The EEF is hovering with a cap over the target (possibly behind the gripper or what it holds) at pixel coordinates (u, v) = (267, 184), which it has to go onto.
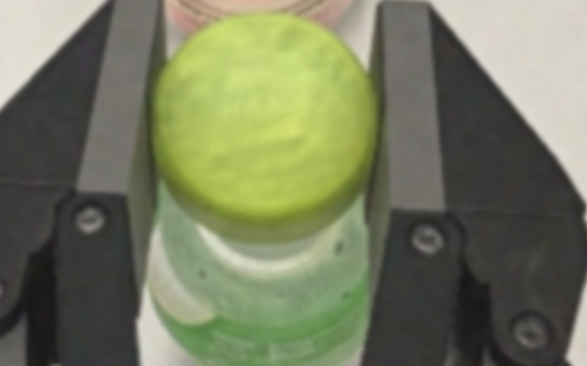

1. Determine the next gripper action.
Swing the cap's back end 5° down in the image, pivoting on its bottom. Shift the cap 6 mm up in the image. Then guide it straight on.
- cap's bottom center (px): (263, 138)
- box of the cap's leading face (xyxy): [154, 39, 375, 246]
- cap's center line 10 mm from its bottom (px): (262, 113)
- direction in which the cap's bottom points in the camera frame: [0.11, 0.39, 0.91]
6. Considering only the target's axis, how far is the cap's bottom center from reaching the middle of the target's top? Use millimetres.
Hard to tell when looking along the axis: about 46 to 69 mm. A side view would settle it.
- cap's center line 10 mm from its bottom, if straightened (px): (262, 119)
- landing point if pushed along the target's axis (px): (269, 216)
